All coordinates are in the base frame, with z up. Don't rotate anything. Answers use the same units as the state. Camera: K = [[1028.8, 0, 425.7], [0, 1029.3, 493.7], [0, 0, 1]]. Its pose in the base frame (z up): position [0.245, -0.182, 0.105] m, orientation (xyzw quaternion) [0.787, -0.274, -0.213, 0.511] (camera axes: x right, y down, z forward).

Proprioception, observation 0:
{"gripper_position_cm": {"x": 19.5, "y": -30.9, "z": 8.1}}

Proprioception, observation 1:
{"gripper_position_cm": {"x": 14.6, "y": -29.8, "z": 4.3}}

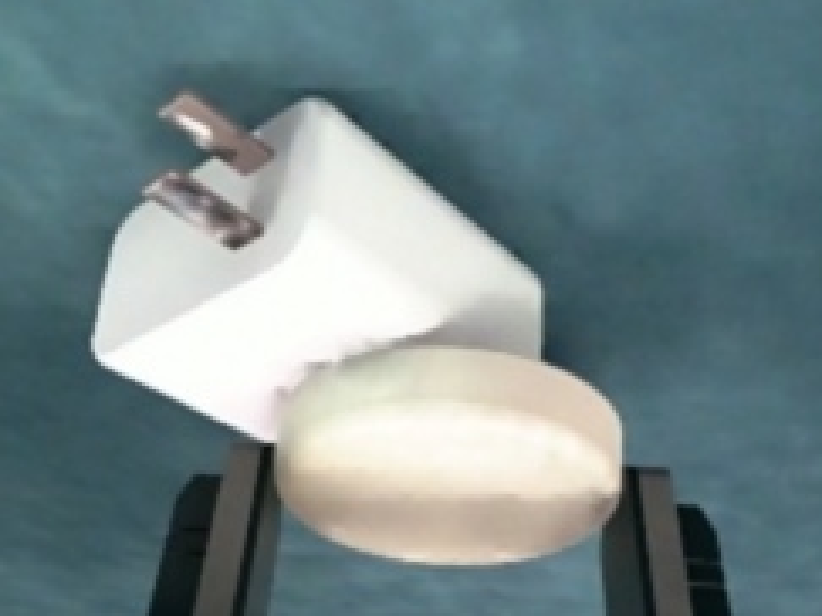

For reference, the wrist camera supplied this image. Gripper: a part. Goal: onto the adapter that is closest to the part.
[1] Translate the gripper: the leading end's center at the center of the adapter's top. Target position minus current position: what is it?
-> {"x": -1.0, "y": 2.1, "z": -0.2}
